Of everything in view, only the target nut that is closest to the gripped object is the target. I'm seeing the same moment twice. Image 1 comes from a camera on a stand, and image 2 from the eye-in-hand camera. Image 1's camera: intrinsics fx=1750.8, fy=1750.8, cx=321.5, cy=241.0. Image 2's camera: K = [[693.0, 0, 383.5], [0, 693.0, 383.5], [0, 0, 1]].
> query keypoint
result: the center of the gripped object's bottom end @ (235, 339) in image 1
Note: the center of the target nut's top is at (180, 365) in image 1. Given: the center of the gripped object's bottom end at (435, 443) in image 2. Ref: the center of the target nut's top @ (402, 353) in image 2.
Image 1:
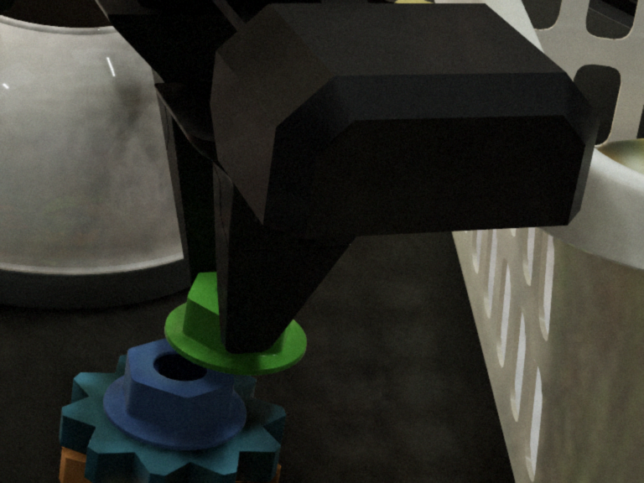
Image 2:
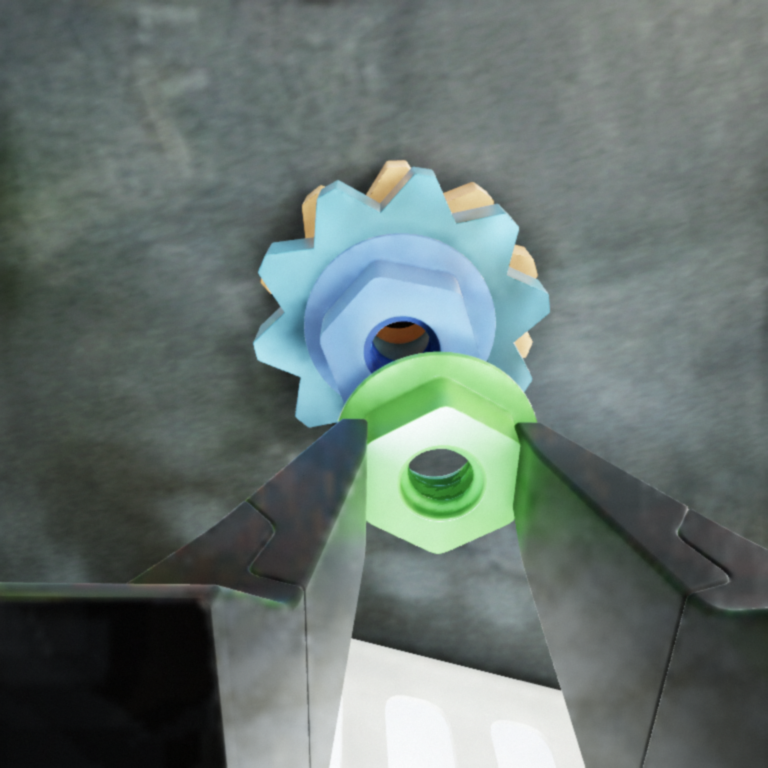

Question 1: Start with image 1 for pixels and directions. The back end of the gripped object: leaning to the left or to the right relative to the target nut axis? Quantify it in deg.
0°
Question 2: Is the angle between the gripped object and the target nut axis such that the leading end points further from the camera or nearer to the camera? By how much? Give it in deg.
0°
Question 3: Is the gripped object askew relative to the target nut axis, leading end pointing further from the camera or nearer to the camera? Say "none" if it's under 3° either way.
none
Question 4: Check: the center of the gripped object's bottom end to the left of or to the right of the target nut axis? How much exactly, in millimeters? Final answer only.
11.9 mm right
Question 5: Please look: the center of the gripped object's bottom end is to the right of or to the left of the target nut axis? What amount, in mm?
11.9 mm right
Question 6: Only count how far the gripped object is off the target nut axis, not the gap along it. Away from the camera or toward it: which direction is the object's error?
Away from the camera.
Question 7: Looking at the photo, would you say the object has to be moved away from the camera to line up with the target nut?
No
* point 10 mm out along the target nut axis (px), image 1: (185, 328)
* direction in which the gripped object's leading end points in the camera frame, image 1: [-0.16, 0.88, 0.44]
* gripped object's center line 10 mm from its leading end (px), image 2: (440, 476)
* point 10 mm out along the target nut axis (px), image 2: (404, 379)
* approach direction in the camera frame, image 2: [-0.01, -0.43, 0.90]
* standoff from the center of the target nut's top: 2.7 mm
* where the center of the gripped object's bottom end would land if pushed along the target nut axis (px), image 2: (434, 435)
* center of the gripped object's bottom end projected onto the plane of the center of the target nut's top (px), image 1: (233, 348)
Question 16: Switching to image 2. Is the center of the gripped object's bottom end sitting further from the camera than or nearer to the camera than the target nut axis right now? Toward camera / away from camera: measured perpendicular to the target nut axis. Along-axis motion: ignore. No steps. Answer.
further
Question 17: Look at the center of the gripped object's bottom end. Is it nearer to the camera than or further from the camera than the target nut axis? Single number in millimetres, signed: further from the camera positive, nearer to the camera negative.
+15.9
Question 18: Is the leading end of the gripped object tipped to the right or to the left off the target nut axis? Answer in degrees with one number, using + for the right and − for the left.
0
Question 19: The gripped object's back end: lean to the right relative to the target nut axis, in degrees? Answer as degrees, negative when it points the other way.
0
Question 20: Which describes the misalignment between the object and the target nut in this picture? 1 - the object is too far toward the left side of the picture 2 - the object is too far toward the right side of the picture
2
